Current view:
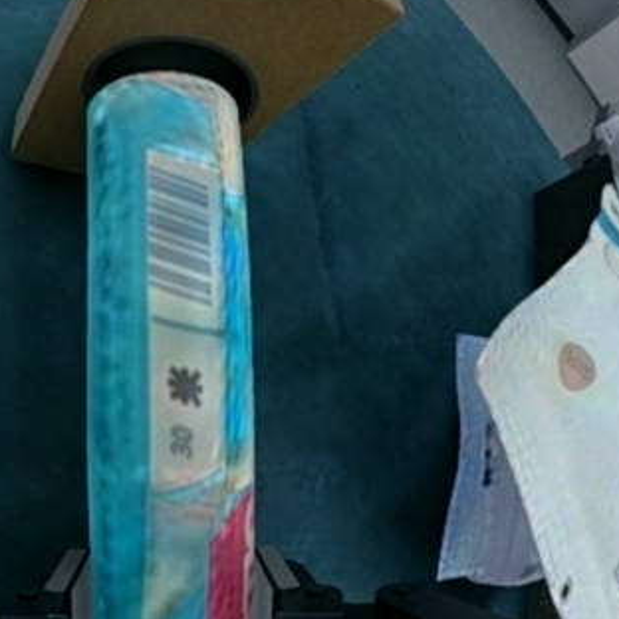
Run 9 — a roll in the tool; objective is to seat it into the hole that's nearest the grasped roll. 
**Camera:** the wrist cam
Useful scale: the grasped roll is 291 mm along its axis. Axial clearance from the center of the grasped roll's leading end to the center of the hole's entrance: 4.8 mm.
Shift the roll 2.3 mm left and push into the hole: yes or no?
No. That move goes the wrong way. Tilt the roll's back end 2.1° left and 7.9° towards the camera, pivoting on its leading end. Shift the roll 2.3 mm right. Then guide it straight in.
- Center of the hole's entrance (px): (170, 97)
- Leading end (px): (163, 108)
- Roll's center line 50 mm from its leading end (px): (167, 266)
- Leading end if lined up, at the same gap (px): (170, 109)
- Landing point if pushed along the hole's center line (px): (163, 96)
